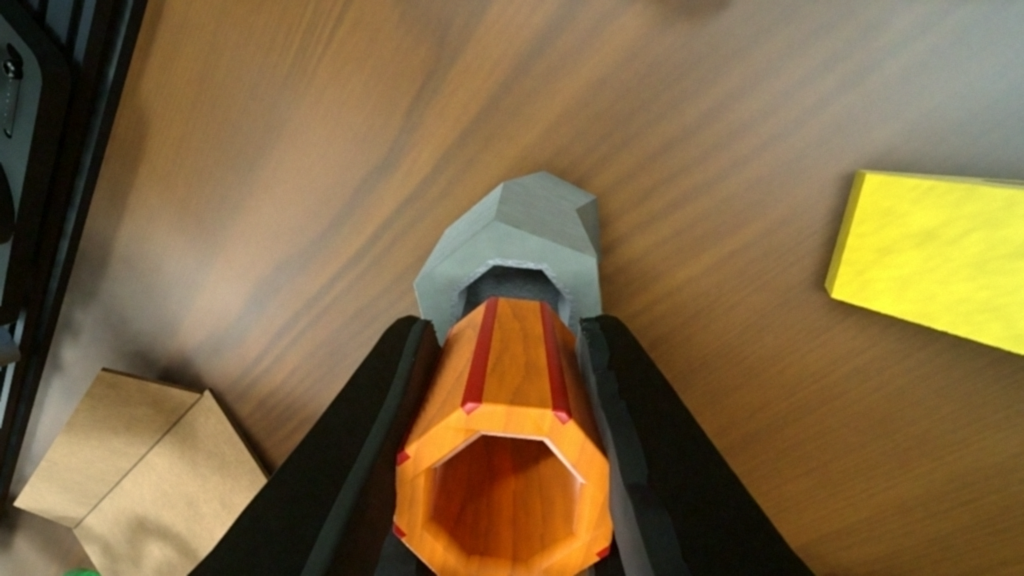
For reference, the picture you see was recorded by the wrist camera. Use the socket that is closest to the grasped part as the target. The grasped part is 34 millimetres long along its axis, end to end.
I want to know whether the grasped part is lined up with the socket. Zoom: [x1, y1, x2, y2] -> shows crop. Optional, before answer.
[310, 90, 790, 570]
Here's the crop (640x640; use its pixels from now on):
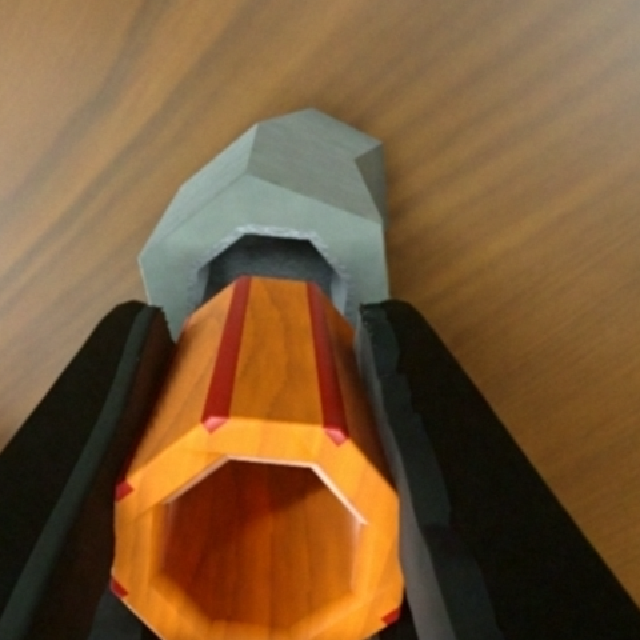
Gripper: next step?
Tilt the grasped part's back end 6° away from the camera, pivoting on its leading end. Move the grasped part 0.2 cm away from the camera. Then slide it straight in.
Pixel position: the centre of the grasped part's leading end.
(269, 361)
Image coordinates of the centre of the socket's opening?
(269, 306)
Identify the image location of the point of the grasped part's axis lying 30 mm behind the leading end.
(262, 519)
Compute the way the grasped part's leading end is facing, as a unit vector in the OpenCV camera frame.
[0.02, -0.26, 0.97]
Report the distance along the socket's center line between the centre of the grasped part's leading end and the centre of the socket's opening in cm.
2.0 cm
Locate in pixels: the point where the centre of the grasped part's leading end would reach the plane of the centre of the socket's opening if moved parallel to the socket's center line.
(272, 294)
